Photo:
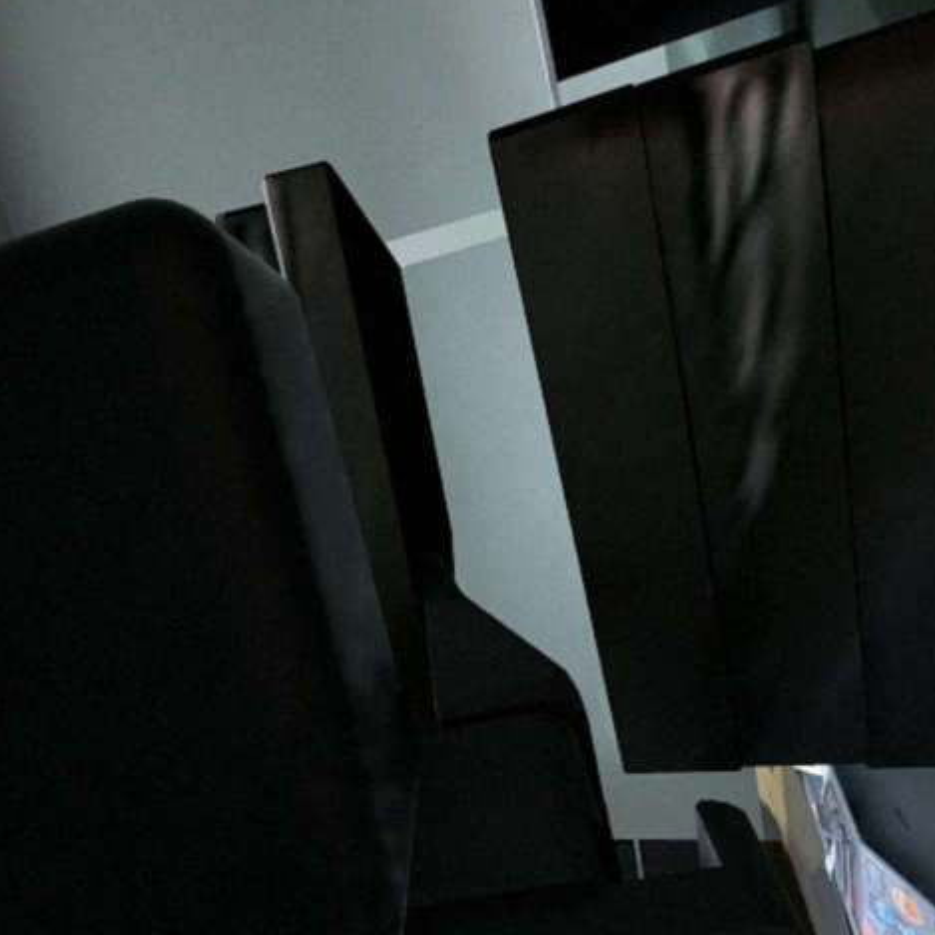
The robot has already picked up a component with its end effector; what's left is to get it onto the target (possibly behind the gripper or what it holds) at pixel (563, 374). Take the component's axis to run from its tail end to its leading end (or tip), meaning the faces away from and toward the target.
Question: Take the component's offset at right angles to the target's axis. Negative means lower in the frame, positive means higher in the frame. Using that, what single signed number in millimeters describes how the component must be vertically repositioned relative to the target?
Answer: +14 mm
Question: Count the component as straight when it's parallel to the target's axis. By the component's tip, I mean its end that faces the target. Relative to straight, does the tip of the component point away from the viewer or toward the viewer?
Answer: away
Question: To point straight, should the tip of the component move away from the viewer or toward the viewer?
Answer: toward
